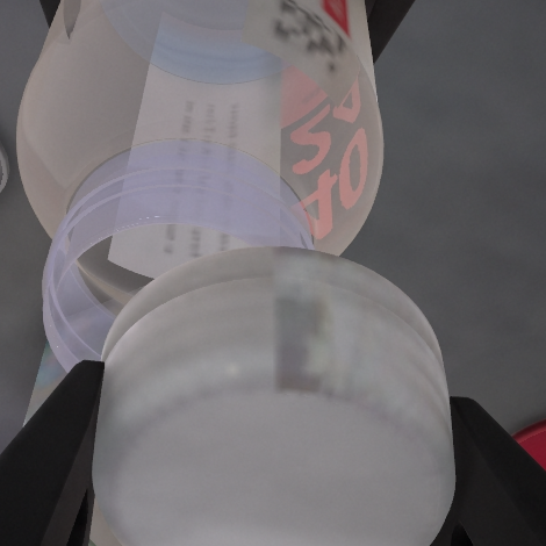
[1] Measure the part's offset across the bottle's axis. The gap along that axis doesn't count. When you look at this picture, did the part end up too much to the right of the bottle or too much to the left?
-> right

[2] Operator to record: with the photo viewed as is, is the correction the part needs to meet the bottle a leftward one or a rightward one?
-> Leftward

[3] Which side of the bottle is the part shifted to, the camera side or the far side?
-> The far side, 2 mm.

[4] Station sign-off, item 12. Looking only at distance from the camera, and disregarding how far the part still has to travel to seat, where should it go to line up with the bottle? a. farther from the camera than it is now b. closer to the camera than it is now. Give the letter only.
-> b

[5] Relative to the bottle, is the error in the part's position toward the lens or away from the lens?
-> Away from the lens
